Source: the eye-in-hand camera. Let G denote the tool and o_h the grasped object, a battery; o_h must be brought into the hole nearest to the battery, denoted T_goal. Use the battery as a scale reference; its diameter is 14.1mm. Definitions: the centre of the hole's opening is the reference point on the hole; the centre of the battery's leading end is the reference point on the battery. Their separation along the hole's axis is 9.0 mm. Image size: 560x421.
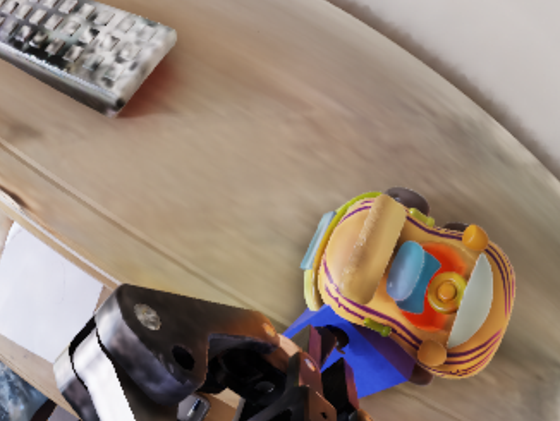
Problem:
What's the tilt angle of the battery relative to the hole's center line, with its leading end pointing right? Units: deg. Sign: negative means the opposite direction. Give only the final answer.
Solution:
0

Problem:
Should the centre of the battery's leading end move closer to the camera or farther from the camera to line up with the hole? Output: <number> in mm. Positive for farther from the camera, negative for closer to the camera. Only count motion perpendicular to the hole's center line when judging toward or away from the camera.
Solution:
+6.5

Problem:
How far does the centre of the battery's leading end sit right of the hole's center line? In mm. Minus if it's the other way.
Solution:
-4.5
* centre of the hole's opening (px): (334, 337)
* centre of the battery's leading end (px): (323, 337)
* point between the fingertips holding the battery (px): (313, 359)
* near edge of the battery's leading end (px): (328, 328)
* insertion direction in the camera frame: [0.46, -0.53, 0.71]
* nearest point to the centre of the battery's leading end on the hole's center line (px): (327, 349)
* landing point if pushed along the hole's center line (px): (331, 325)
